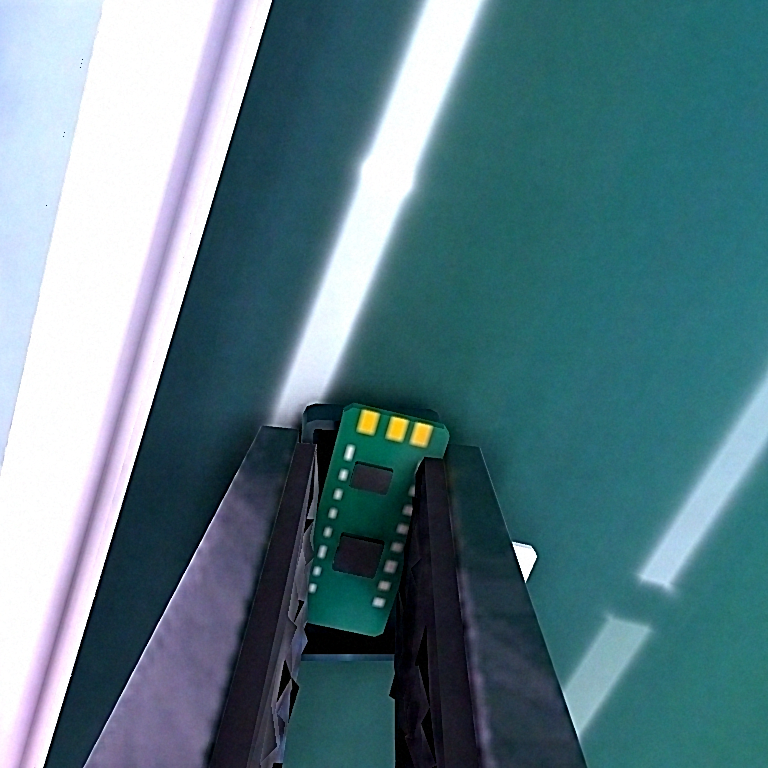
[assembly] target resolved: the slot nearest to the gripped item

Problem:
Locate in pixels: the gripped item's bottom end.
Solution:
x=365, y=524

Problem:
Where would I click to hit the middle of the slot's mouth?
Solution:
x=361, y=550

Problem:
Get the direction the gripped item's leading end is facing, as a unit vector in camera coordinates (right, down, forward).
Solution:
[0.02, -0.42, 0.91]

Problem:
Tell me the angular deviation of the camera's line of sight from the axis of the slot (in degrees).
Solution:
38.1

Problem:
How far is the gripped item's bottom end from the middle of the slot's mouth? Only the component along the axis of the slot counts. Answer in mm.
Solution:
1 mm

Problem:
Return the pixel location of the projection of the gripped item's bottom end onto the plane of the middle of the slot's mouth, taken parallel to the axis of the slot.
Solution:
x=364, y=517

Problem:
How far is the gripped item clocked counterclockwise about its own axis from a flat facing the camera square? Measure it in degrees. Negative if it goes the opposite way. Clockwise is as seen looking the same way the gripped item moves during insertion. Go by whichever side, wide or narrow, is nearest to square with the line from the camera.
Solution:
-10.4

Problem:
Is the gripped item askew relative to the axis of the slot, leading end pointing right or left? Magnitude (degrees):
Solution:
7.8° right

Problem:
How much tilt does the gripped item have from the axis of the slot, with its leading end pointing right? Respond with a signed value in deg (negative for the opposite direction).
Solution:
7.8

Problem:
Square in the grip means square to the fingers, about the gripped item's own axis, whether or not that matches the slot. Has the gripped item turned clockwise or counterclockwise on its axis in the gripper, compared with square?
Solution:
clockwise

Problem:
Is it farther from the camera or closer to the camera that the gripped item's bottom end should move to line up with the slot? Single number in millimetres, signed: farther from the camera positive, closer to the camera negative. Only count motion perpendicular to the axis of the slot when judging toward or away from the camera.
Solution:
4

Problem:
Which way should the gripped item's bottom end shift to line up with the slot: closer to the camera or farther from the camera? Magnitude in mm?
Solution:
4 mm farther
